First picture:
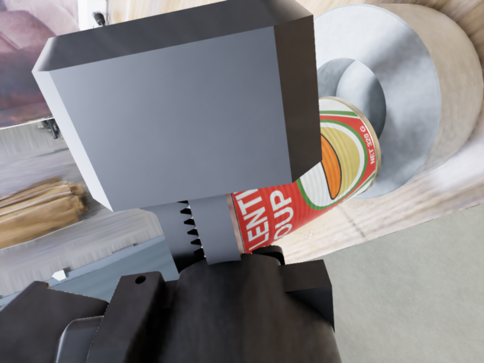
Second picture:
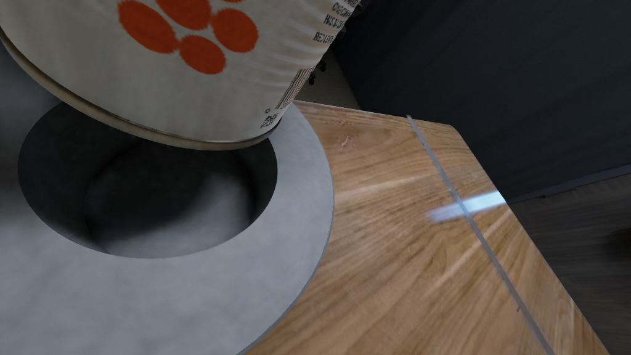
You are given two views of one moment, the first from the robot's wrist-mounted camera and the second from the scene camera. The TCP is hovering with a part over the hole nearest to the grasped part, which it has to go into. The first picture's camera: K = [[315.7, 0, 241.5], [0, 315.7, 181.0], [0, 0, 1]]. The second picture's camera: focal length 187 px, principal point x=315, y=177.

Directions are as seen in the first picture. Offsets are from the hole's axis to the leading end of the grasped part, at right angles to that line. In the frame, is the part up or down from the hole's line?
It's down from the line in the frame.

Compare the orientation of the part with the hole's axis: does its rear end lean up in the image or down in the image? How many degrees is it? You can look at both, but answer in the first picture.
Down, 5°

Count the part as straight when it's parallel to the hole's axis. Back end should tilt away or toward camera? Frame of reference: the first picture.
toward

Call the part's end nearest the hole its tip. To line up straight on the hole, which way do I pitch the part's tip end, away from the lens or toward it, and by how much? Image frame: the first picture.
Away from the lens, 7°

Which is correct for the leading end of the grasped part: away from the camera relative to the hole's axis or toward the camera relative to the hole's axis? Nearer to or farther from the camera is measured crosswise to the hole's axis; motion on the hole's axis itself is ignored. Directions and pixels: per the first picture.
Toward

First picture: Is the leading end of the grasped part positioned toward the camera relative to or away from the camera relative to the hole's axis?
Toward
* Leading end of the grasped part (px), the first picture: x=336, y=147
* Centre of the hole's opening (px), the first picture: x=340, y=110
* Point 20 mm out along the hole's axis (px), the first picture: x=320, y=115
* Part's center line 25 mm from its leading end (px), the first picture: x=308, y=160
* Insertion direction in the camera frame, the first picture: [0.81, -0.28, 0.51]
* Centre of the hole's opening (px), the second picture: x=185, y=154
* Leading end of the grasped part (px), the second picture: x=188, y=68
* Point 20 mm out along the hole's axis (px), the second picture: x=183, y=115
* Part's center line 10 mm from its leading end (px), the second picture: x=194, y=39
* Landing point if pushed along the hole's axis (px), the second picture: x=189, y=105
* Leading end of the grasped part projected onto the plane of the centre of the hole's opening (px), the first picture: x=353, y=141

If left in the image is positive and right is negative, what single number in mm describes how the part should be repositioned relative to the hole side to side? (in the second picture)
+2 mm

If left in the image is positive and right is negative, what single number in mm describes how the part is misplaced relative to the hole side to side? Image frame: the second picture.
-2 mm
